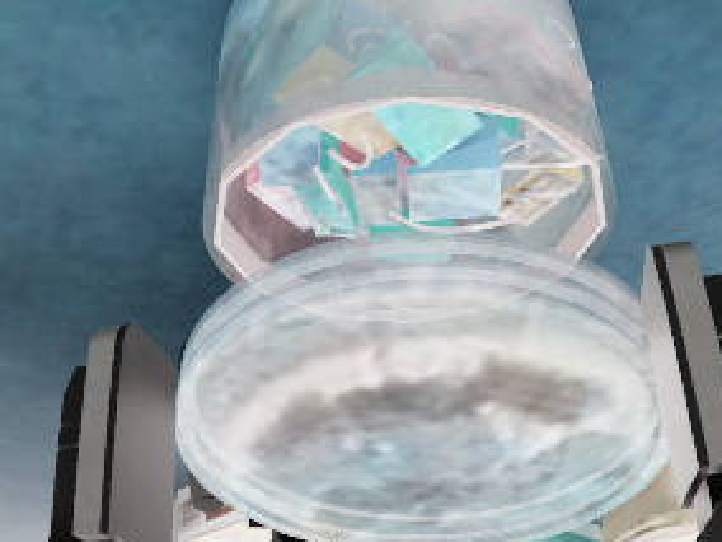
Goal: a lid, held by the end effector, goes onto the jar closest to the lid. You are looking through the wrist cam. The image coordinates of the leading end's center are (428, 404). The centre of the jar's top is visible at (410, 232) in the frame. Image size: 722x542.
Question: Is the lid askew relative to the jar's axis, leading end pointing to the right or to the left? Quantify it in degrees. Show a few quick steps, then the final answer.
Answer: Leading end at (428, 404)
10 mm back along its center line: (429, 446)
If it were straight, that would be at (431, 450)
The difference has a component of 2.0 px to the left
At about 4.98 px/mm, that's 2.0 / 4.98 = 0.4 mm
Its tail end leans asin(0.4 / 10) = 2° that way, so its leading end points to the right
=> Right, 2 degrees

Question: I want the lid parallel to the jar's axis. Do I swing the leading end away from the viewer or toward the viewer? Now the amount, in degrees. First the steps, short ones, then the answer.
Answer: Leading end at (428, 404)
10 mm back along its center line: (429, 446)
If it were straight, that would be at (431, 450)
The difference has a component of 3.2 px toward the viewer
At about 1.58 px/mm, that's 3.2 / 1.58 = 2.0 mm
Its tail end leans asin(2.0 / 10) = 12° that way, so its leading end points away from the viewer
=> Toward, 12 degrees

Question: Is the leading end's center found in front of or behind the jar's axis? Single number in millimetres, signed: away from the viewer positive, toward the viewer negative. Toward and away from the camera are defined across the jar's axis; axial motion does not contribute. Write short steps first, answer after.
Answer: Leading end at (428, 404), jar at (410, 232)
Gap along the axis ≈ 45.2 mm
Pushed straight on, it lands at (415, 221)
Its miss has a component of 10.0 px toward the viewer
Scale that way ≈ 2.37 px/mm
Offset = 10.0 / 2.37 = 4.2 mm
=> -4.2

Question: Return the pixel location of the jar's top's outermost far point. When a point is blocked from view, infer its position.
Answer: (417, 322)

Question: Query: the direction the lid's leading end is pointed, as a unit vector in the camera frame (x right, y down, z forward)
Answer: [-0.02, -0.80, 0.60]

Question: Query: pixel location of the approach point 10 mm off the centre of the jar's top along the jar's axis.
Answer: (413, 268)
